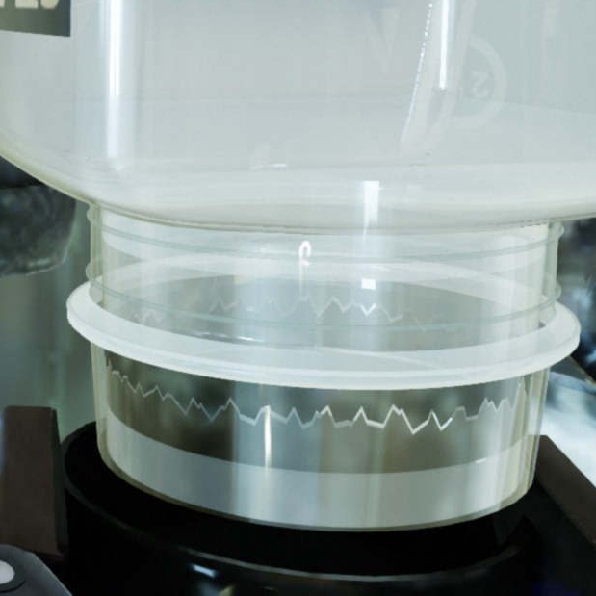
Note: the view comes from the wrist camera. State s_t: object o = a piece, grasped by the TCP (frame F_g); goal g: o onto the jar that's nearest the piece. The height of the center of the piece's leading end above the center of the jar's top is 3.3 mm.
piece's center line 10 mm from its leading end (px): (278, 559)
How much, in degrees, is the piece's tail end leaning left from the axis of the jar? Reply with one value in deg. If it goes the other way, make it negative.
4
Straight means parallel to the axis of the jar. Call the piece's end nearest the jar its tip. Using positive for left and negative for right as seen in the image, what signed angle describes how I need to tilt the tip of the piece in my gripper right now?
4°
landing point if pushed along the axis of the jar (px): (287, 450)
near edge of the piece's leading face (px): (281, 575)
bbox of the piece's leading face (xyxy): [50, 403, 540, 583]
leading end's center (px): (286, 477)
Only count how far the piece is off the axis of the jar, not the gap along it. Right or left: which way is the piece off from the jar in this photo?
It's off to the left.
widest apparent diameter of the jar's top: 438 px
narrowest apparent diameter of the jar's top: 141 px
